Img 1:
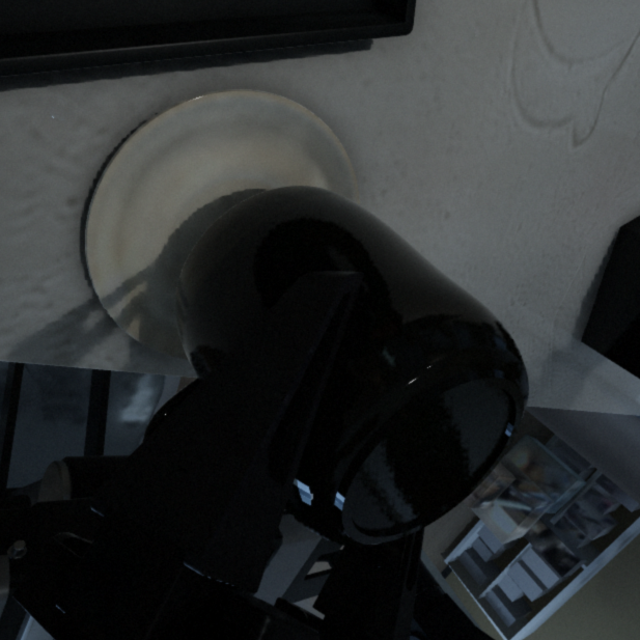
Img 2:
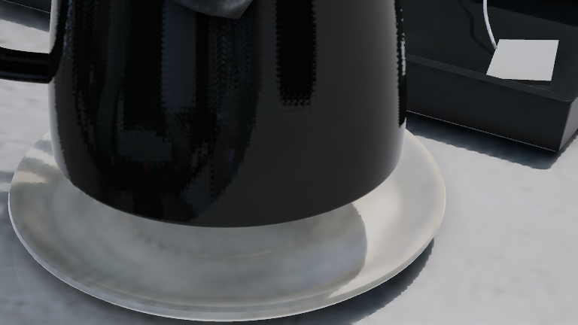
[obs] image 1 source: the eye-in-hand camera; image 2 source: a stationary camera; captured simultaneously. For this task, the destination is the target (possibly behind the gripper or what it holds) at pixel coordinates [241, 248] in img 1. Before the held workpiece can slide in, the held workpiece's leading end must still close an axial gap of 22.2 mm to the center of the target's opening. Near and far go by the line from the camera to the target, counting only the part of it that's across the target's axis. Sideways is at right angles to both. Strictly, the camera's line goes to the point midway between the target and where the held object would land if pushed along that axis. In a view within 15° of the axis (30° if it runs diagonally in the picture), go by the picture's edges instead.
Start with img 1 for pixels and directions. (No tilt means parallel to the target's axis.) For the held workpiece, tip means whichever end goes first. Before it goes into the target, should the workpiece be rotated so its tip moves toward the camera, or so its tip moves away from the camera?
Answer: It should be rotated so its tip moves toward the camera.
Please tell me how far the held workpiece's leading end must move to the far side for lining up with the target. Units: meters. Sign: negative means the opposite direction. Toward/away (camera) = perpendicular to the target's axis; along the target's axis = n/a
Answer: -0.016
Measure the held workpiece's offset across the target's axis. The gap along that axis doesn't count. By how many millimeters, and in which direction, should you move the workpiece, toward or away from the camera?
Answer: 16 mm toward the camera
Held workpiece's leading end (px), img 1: (285, 295)
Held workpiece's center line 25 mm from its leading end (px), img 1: (314, 328)
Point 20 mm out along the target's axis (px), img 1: (261, 270)
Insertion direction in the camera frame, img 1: [-0.47, -0.55, 0.68]
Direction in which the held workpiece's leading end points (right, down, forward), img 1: [-0.45, -0.52, 0.73]
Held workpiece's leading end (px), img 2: (228, 142)
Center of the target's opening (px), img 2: (227, 184)
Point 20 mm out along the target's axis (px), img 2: (226, 119)
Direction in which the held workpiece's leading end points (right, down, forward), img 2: [-0.01, 0.88, 0.47]
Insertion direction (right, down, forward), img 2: [-0.01, 0.85, 0.52]
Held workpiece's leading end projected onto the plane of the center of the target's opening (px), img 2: (229, 216)
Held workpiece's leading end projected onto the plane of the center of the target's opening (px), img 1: (263, 270)
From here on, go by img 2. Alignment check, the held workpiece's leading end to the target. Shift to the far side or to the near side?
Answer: Far side
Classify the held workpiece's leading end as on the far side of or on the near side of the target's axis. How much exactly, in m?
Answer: 0.016 m to the near side
